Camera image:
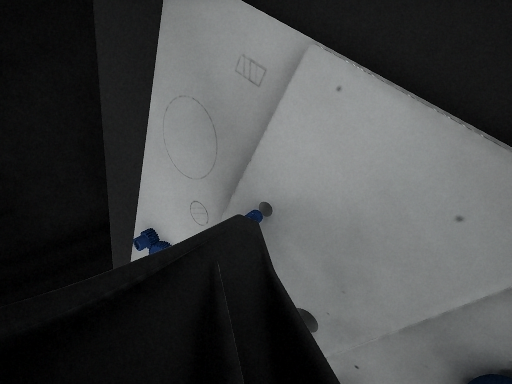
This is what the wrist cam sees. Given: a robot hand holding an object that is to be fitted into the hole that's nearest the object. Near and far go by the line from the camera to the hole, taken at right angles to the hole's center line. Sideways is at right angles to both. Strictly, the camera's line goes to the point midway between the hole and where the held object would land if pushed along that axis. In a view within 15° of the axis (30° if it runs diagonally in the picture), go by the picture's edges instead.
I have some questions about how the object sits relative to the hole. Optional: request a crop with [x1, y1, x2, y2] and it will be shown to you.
[210, 170, 310, 270]
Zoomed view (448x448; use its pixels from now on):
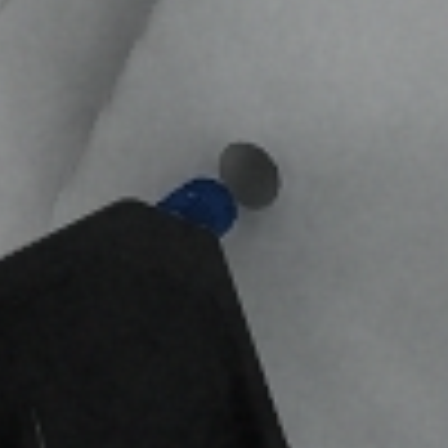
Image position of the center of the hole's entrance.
(247, 176)
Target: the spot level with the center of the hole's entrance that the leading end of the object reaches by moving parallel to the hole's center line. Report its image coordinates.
(218, 198)
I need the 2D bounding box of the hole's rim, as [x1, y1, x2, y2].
[218, 142, 279, 208]
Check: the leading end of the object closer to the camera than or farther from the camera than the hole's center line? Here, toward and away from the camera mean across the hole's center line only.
farther
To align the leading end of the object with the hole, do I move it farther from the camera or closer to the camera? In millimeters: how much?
6 mm closer
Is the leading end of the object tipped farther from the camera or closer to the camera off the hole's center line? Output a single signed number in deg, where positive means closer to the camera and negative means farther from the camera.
-11
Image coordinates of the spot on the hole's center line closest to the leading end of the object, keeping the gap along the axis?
(237, 183)
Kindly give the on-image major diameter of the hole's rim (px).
71
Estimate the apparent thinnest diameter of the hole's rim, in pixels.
55
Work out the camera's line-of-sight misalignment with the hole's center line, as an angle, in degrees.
39
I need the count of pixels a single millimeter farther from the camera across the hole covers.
6.1
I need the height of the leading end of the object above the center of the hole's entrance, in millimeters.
3
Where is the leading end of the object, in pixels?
(207, 206)
